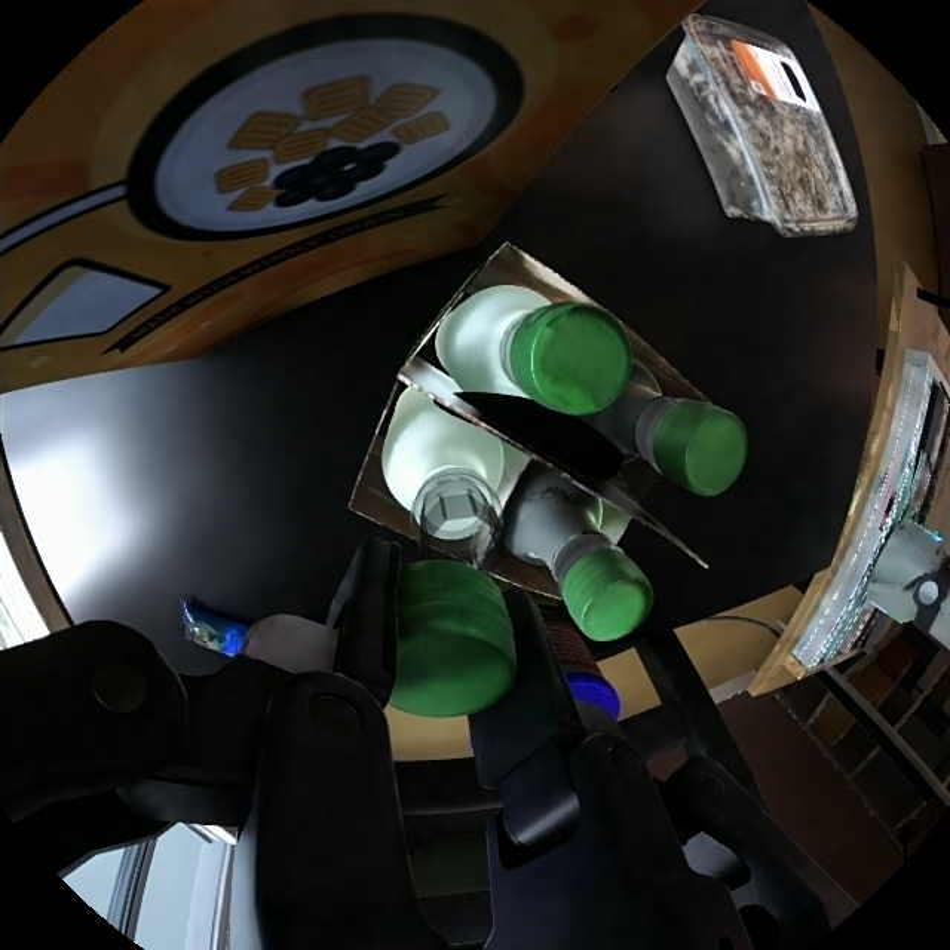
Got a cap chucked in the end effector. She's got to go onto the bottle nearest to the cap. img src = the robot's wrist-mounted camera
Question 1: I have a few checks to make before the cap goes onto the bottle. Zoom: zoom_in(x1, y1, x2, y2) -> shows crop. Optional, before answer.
zoom_in(280, 430, 550, 700)
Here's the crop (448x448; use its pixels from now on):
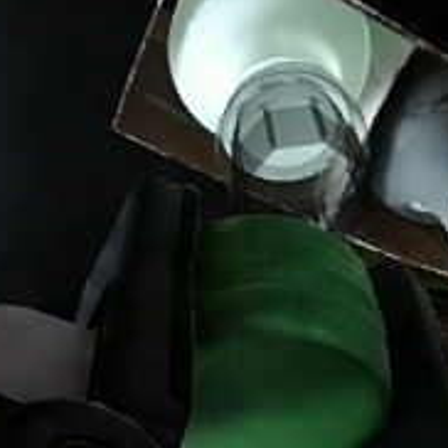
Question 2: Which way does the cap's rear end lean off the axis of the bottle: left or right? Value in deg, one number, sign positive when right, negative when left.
-3
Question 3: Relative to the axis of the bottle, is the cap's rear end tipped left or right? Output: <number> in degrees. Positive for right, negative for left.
-3
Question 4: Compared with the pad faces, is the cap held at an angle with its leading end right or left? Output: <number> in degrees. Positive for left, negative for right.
+1
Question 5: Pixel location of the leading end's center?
[261, 296]
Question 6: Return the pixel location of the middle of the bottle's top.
[304, 198]
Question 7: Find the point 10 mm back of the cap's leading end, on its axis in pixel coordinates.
[264, 360]
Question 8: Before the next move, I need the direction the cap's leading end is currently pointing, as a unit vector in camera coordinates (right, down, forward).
[-0.11, -0.41, 0.90]
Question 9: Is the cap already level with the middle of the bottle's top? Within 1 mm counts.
no
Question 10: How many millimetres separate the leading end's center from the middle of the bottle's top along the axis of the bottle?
21 mm
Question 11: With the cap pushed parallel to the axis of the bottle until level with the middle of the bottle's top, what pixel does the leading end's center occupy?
[250, 203]
